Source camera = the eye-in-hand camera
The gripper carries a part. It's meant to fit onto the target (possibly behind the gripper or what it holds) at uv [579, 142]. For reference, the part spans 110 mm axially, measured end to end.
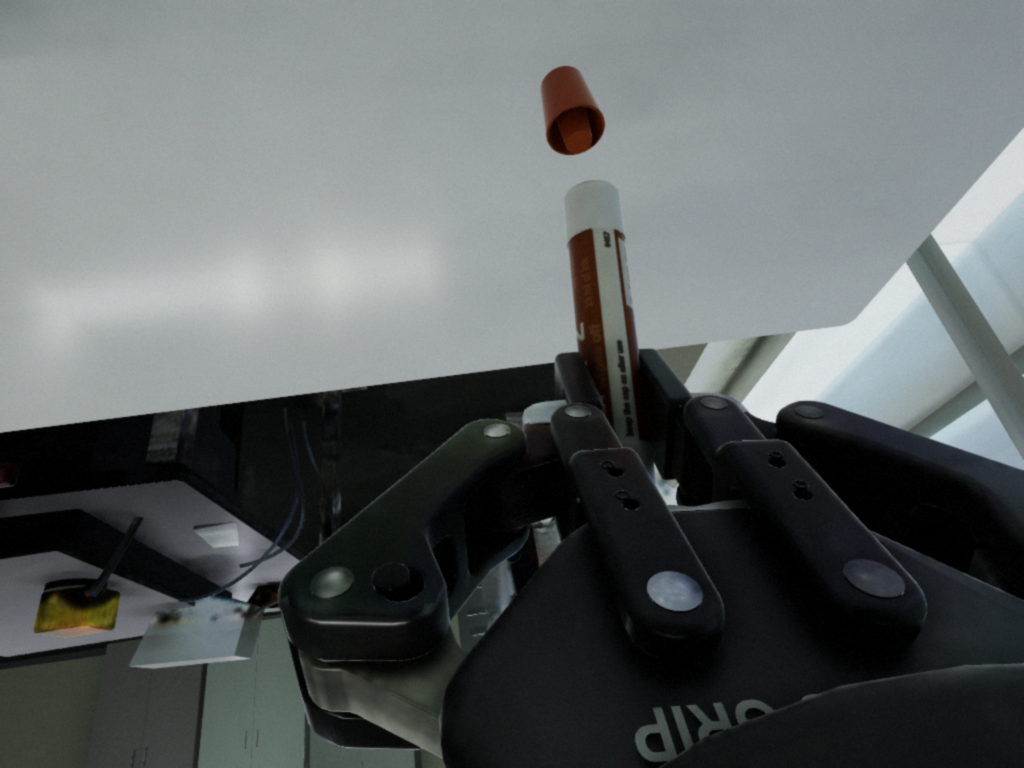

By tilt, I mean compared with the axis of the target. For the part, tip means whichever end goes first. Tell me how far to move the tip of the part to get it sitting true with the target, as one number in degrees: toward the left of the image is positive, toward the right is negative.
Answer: 9°
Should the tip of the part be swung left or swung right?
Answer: It should be swung left.
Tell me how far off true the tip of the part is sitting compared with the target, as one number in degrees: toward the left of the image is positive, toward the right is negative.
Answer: -9°
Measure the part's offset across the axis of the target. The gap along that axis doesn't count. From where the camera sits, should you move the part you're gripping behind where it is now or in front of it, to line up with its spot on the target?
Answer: In front
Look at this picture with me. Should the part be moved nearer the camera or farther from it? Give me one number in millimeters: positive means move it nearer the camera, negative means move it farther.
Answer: +8 mm
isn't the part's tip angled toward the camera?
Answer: yes
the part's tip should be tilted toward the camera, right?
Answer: no
